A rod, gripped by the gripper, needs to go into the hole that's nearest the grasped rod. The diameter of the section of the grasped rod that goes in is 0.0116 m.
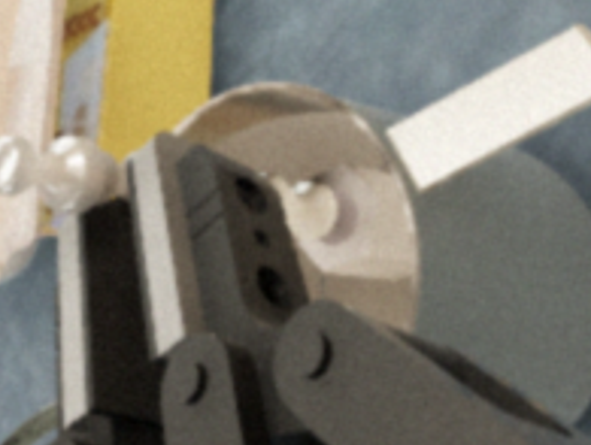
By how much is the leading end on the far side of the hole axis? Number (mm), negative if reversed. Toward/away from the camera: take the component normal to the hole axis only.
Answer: -4.1

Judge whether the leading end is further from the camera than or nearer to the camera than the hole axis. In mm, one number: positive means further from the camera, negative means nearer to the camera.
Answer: -4.1

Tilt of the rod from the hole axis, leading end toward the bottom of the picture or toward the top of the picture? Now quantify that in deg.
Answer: 1 degree up
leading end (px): (315, 210)
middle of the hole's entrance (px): (333, 217)
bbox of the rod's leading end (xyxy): [292, 182, 339, 239]
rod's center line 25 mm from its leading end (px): (240, 199)
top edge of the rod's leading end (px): (320, 182)
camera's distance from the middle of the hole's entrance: 20.4 cm
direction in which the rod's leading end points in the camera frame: [0.61, 0.18, 0.77]
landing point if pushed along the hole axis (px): (349, 217)
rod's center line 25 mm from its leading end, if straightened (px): (238, 195)
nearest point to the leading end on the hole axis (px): (299, 210)
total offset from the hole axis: 4.1 mm
